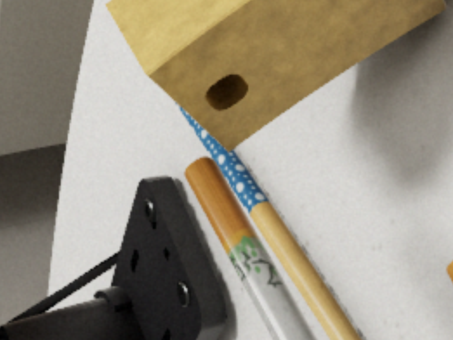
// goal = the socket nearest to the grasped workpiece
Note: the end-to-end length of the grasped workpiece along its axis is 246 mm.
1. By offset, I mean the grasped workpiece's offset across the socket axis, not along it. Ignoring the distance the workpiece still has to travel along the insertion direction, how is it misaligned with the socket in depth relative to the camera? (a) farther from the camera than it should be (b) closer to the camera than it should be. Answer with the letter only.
a
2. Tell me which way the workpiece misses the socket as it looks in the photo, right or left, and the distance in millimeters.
Left, 12.3 millimeters
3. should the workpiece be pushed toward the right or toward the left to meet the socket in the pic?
toward the right
